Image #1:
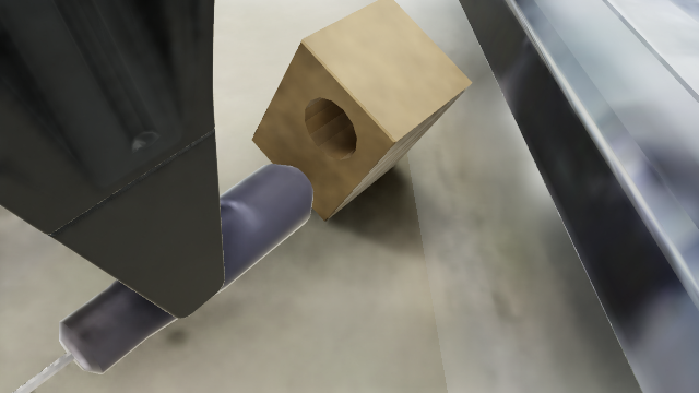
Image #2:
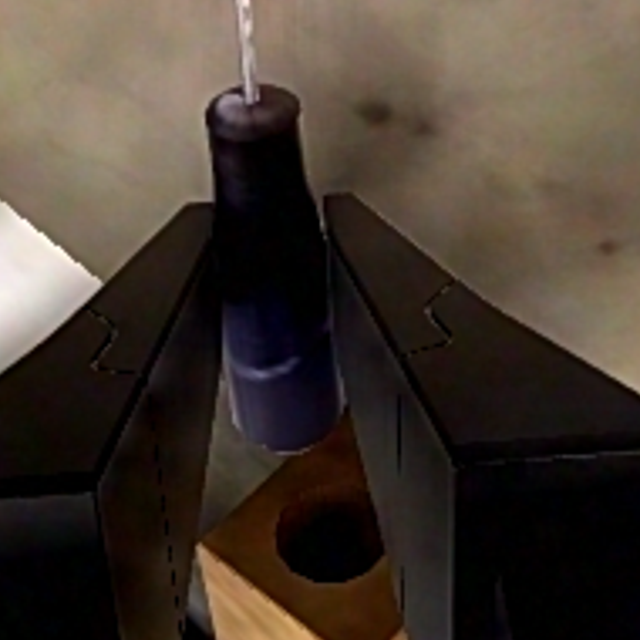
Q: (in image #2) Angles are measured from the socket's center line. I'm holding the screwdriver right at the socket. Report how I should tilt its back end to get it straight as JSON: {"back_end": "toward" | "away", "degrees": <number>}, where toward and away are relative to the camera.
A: {"back_end": "toward", "degrees": 1.7}
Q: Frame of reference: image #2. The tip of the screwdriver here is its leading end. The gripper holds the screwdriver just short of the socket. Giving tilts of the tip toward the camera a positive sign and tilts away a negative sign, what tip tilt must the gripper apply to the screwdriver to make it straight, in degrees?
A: -1.7°
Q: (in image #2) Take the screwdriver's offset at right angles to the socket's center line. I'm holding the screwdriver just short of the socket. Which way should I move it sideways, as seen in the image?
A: Right.
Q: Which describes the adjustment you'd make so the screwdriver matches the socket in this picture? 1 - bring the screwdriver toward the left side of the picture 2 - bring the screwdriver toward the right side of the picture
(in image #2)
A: 2
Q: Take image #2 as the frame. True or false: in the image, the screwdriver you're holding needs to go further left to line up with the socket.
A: False
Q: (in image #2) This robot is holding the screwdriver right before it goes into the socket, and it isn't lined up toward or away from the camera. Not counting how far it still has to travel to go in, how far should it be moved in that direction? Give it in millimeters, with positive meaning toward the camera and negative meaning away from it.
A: +4.9 mm
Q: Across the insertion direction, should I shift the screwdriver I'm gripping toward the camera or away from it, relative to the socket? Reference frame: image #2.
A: I should shift it toward the camera.
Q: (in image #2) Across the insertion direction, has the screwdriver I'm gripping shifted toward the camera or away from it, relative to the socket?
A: It has shifted away from the camera.
